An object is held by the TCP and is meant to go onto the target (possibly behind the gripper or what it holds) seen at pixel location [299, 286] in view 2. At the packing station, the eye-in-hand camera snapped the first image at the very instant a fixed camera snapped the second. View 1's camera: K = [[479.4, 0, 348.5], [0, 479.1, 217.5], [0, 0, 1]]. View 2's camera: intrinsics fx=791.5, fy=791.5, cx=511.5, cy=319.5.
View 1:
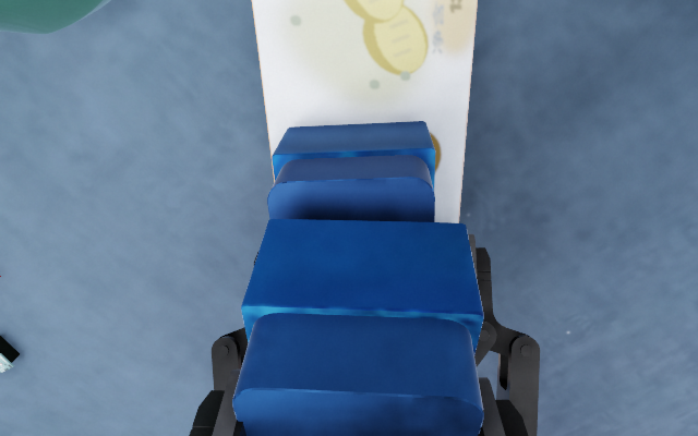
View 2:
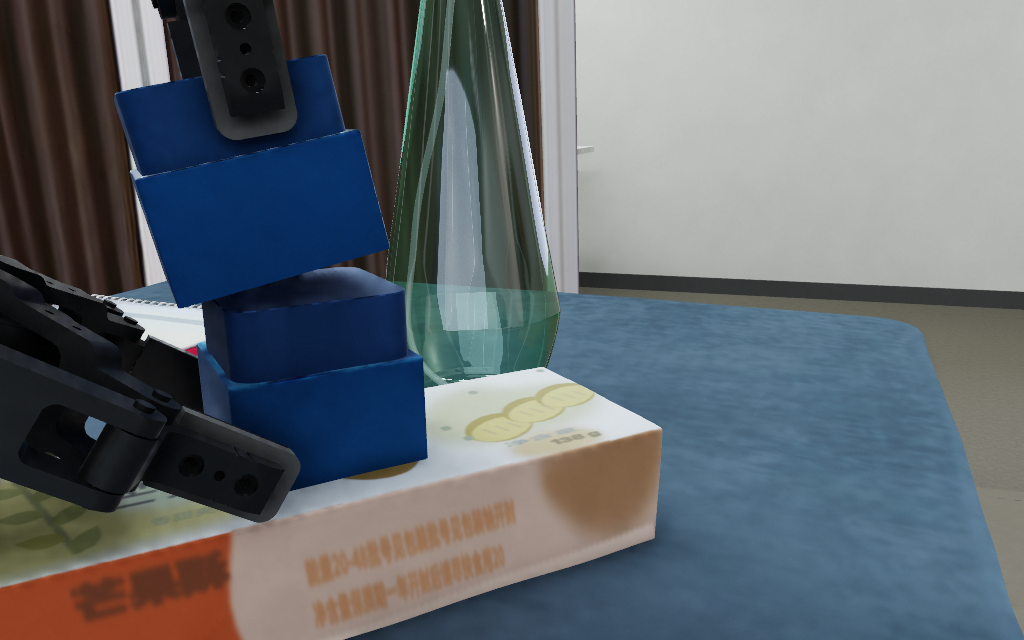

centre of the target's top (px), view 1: [353, 253]
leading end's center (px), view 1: [365, 290]
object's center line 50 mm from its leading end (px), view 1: [358, 422]
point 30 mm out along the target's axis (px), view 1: [348, 302]
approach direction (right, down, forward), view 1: [0.06, -0.45, 0.89]
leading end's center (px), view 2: [271, 262]
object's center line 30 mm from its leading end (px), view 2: [244, 172]
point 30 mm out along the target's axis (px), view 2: [292, 198]
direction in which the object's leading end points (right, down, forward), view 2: [0.19, 0.93, 0.31]
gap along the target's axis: 10.0 mm
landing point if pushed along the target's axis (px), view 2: [274, 291]
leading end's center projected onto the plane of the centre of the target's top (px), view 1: [366, 275]

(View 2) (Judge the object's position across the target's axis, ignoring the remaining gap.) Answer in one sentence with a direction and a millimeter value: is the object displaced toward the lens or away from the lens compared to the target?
It is displaced 6.3 mm toward the lens.

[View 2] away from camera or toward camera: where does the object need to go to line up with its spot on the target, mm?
away from camera, 6.3 mm

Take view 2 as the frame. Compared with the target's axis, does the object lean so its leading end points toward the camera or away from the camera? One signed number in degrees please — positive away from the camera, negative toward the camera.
2

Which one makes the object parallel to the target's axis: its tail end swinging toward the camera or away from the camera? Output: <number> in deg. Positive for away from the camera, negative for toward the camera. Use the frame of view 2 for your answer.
2

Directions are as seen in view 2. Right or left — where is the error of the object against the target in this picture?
Left

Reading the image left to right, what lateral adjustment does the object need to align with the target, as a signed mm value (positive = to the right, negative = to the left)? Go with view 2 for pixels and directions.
+8.5 mm

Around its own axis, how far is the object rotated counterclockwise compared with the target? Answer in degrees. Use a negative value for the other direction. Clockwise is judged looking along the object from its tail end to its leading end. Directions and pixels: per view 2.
-3

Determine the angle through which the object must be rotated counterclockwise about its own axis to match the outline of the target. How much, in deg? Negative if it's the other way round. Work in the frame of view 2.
3

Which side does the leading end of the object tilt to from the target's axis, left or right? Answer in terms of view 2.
right

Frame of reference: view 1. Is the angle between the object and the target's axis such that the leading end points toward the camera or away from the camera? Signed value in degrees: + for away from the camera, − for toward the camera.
-11

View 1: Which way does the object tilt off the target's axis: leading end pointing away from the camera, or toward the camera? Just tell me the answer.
toward
